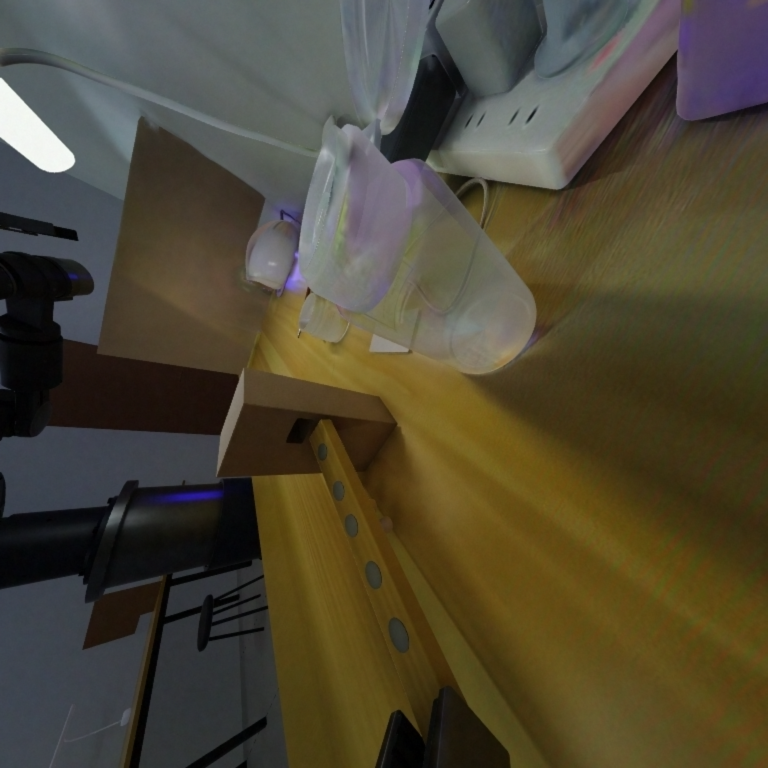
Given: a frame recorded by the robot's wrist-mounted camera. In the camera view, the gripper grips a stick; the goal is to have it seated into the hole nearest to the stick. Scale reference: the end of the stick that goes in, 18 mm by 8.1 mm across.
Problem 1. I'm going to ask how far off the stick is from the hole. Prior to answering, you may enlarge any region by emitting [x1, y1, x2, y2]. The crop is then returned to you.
[250, 370, 400, 520]
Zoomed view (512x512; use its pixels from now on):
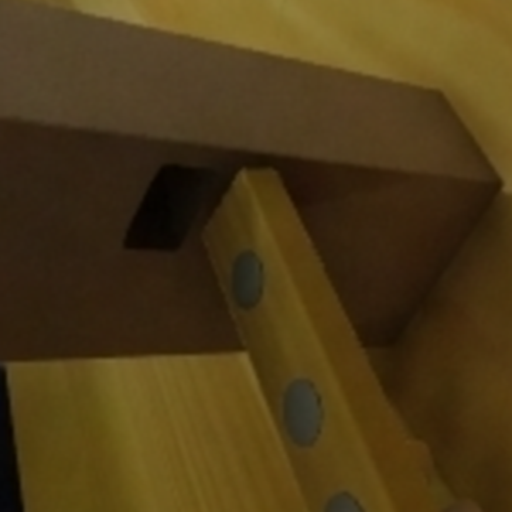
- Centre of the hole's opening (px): (169, 209)
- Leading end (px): (238, 201)
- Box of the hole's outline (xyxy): [118, 163, 220, 251]
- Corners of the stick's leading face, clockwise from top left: (240, 167), (277, 168), (236, 232), (199, 234)
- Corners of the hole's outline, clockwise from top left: (160, 163), (220, 169), (177, 251), (118, 248)
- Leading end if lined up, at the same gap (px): (172, 221)

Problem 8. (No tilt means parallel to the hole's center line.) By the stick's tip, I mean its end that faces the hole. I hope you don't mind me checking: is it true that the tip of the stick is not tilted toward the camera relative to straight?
No

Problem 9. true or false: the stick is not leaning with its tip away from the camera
true

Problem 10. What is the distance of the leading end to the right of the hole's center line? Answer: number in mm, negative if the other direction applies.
+12.0

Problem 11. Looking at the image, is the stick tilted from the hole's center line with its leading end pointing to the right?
No

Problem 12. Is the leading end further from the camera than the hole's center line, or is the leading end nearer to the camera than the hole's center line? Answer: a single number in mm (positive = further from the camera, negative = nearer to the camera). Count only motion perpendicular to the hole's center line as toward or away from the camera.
+0.4
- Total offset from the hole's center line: 12.0 mm
